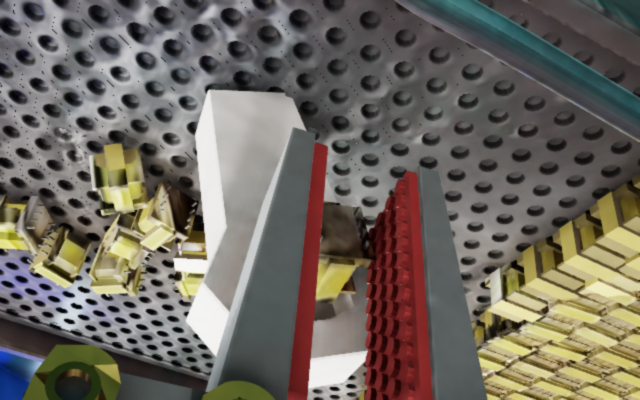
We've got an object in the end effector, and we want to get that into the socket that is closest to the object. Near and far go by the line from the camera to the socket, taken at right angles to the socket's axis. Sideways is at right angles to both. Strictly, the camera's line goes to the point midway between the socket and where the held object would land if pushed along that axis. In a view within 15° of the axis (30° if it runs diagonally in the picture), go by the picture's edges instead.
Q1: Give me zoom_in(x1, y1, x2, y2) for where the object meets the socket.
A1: zoom_in(180, 150, 380, 350)
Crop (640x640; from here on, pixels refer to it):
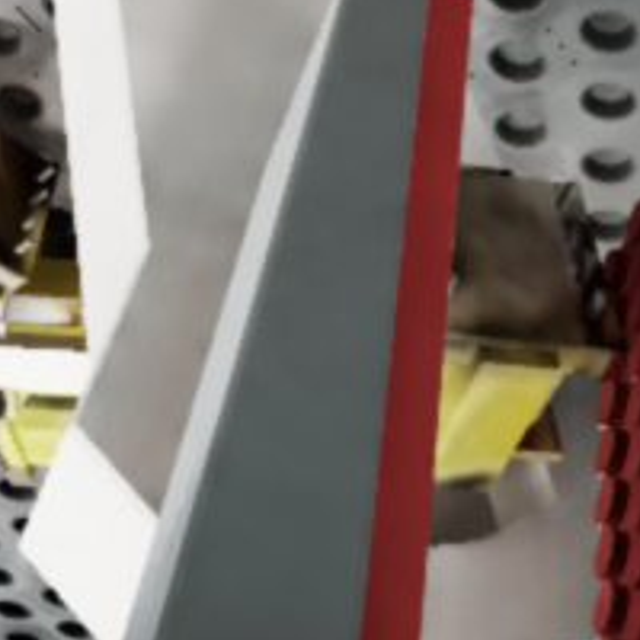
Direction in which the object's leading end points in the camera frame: [-0.33, 0.69, 0.65]

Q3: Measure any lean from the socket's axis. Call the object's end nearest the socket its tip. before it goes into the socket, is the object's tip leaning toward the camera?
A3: yes

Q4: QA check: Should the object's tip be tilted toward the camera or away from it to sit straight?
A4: The tip should be tilted 8° away from the camera.
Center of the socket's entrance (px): (391, 397)
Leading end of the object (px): (432, 385)
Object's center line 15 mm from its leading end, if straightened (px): (508, 271)

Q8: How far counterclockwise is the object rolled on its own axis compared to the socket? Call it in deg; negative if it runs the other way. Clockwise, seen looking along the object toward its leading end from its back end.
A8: -10

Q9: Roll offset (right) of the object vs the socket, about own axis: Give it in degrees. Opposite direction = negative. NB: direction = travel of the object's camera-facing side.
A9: -10
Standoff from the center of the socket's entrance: 3.7 mm

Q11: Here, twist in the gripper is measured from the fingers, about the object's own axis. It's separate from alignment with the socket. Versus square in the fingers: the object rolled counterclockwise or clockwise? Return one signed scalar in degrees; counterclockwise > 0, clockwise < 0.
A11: 13

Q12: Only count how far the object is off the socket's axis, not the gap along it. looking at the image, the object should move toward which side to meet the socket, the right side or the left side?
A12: the left side

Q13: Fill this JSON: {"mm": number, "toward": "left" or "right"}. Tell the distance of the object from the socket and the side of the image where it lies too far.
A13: {"mm": 1.9, "toward": "right"}

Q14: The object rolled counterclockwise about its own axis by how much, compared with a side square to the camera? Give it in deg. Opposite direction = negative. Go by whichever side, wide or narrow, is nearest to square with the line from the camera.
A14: 30
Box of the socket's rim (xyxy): [231, 260, 550, 550]
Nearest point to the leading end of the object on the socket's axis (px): (408, 372)
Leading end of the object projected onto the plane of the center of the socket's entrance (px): (415, 411)
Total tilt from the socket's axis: 9°
